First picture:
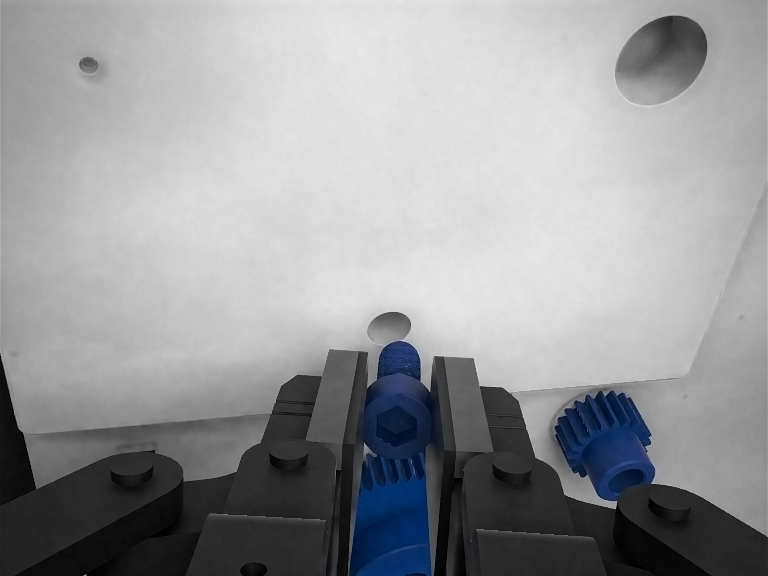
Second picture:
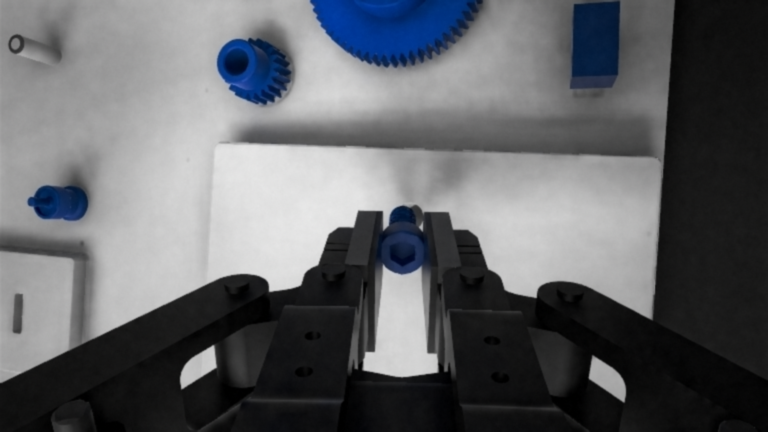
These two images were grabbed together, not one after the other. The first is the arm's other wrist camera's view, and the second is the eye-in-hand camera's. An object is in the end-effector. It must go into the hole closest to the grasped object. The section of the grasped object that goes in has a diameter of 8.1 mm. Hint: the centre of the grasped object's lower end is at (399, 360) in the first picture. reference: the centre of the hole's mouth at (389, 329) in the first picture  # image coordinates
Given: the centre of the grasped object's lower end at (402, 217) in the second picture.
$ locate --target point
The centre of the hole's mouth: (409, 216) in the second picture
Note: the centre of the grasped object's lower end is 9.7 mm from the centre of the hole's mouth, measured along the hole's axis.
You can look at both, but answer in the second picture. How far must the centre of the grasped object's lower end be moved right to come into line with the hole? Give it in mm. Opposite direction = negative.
0.1
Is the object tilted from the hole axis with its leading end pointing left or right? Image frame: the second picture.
left
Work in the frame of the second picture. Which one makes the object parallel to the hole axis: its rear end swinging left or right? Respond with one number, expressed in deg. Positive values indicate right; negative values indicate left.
-13
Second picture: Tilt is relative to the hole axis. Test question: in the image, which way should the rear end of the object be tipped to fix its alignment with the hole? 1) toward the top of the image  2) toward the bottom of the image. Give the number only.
1
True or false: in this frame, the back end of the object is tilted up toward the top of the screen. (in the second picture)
False
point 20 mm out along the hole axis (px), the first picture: (410, 399)
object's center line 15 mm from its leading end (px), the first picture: (398, 393)
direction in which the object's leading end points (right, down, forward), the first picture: [0.03, -0.32, 0.95]
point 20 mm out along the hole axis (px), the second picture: (394, 216)
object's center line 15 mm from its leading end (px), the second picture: (402, 235)
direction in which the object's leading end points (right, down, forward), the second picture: [0.03, -0.34, 0.94]
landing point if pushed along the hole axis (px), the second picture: (409, 217)
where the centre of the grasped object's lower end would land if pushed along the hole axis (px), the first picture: (389, 328)
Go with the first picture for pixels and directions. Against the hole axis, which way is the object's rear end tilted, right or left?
left
